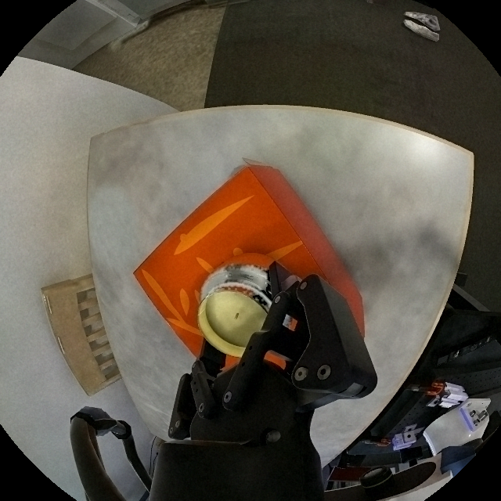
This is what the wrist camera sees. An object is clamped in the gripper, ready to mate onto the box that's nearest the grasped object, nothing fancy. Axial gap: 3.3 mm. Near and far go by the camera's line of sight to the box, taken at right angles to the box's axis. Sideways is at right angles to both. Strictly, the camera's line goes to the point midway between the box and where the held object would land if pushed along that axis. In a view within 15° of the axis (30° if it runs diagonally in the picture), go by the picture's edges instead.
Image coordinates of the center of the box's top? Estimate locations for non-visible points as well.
(249, 302)
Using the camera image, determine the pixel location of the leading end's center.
(255, 292)
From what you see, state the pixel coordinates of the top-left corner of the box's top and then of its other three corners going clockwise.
(147, 256), (247, 164), (365, 343), (251, 386)
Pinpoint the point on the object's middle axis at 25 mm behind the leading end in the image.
(247, 304)
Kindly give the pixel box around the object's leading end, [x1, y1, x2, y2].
[217, 252, 297, 327]
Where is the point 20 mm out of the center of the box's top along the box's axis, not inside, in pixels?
(243, 312)
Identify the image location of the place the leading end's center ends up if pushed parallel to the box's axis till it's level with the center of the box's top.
(255, 291)
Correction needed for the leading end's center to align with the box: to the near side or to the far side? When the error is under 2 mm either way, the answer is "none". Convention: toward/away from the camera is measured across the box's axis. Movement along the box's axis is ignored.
far side
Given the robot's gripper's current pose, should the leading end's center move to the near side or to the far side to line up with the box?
far side
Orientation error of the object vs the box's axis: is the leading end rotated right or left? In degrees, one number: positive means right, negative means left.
0
